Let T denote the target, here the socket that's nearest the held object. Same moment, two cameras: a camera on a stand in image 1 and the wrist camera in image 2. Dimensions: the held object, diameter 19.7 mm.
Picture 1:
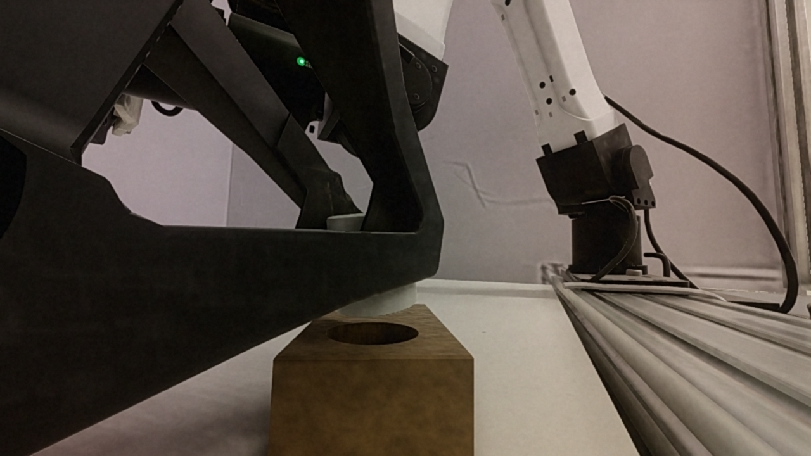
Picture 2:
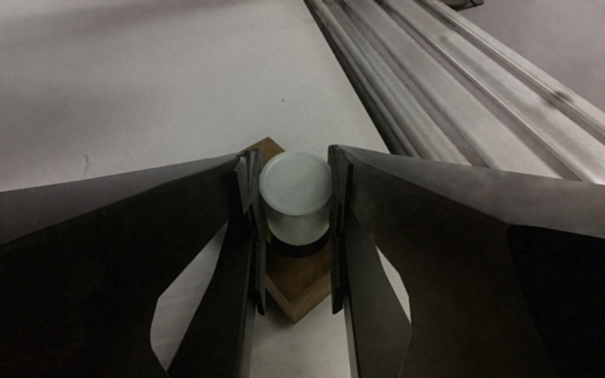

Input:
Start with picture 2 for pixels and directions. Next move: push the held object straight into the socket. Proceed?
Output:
No. Swing the held object's rear end 11° further from the camera, pivoting on its bottom. Then guide it straight in.
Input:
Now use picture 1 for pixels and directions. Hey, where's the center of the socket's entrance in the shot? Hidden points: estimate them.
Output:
(372, 331)
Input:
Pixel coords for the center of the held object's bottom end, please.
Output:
(376, 302)
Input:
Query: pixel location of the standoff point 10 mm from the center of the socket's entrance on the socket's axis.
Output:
(374, 288)
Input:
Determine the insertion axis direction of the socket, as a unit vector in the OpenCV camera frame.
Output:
[-0.02, 1.00, -0.09]
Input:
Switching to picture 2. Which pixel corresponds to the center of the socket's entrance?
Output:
(298, 227)
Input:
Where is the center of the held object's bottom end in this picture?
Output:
(299, 214)
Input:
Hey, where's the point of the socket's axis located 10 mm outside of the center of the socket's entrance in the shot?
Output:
(296, 209)
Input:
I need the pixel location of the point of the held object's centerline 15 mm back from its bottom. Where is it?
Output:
(297, 191)
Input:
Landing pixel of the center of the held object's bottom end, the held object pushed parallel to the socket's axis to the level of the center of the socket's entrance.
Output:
(299, 226)
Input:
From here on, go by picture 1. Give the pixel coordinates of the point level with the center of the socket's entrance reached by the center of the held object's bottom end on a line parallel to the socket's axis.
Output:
(375, 331)
